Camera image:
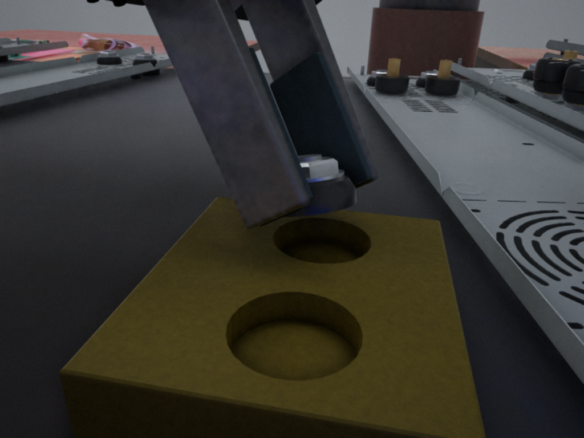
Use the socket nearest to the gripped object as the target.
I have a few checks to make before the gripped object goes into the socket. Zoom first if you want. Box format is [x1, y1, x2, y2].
[200, 70, 420, 290]
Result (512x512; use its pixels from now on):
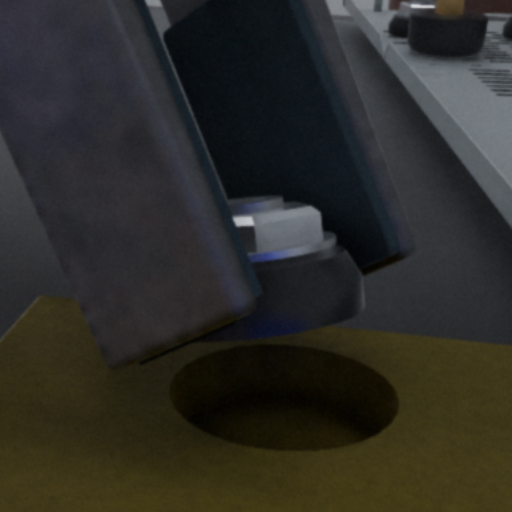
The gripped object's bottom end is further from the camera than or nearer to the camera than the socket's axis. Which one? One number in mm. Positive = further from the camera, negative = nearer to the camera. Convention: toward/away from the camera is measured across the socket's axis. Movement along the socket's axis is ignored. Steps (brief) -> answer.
Leading end at (250, 316), socket at (283, 392)
Gap along the axis ≈ 10.5 mm
Pushed straight in, it lands at (246, 388)
Its miss has a component of 1.9 px further from the camera
Scale that way ≈ 3.42 px/mm
Offset = 1.9 / 3.42 = 0.6 mm
Answer: 0.6
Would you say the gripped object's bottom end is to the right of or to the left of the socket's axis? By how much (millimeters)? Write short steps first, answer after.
Leading end at (250, 316), socket at (283, 392)
Gap along the axis ≈ 10.5 mm
Pushed straight in, it lands at (246, 388)
Its miss has a component of 37.1 px to the left
Scale that way ≈ 7.46 px/mm
Offset = 37.1 / 7.46 = 5.0 mm
Answer: left, 5.0 mm
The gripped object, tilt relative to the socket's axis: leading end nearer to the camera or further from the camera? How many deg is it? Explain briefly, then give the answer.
If it were straight, the gripped object would be seen about 67° from end-on
It's seen about 80° from end-on
Its tail end leans 80 - 67 = 13° further from the camera, so its leading end points nearer to the camera
Answer: nearer, 13°
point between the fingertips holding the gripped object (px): (271, 302)
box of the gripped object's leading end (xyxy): [138, 295, 364, 342]
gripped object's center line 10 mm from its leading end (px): (242, 240)
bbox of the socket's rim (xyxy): [169, 344, 398, 450]
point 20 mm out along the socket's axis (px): (293, 252)
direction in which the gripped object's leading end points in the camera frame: [0.11, 0.97, 0.20]
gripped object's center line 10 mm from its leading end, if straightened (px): (254, 244)
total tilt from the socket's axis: 16°
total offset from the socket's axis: 5.0 mm
